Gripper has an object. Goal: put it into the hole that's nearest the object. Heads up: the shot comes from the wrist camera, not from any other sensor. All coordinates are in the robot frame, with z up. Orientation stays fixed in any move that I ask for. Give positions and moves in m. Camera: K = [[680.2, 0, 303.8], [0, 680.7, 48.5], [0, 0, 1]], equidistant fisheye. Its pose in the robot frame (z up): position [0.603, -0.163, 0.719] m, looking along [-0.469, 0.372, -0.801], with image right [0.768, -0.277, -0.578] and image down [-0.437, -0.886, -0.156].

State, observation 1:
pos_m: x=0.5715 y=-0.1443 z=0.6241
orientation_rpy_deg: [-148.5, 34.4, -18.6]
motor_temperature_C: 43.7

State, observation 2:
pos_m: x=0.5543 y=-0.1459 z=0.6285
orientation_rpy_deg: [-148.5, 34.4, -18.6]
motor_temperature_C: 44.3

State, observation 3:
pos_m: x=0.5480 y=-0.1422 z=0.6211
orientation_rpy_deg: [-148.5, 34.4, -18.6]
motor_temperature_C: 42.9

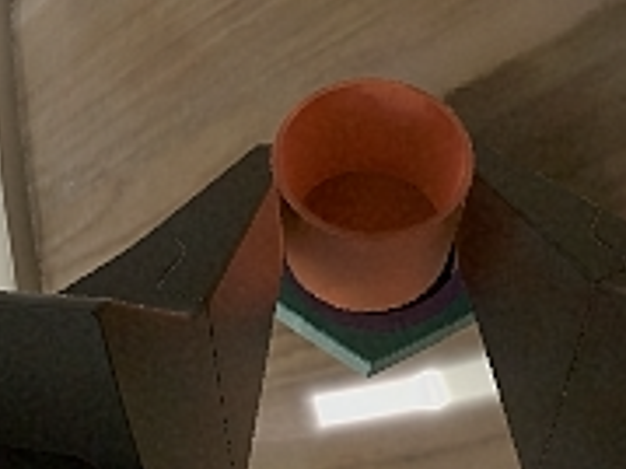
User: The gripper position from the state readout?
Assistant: x=0.5480 y=-0.1422 z=0.6211
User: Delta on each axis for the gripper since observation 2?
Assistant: x=-0.0063 y=0.0037 z=-0.0074
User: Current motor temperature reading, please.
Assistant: 42.9 C
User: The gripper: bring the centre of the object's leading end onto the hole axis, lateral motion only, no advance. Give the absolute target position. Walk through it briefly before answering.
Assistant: Now at x=0.5480 y=-0.1422 z=0.6211
Move by x=0.0025 y=0.0031 z=-0.0026
x: 0.5480 + 0.0025 = 0.5505
y: -0.1422 + 0.0031 = -0.1391
z: 0.6211 - 0.0026 = 0.6185
Answer: x=0.5505 y=-0.1391 z=0.6185
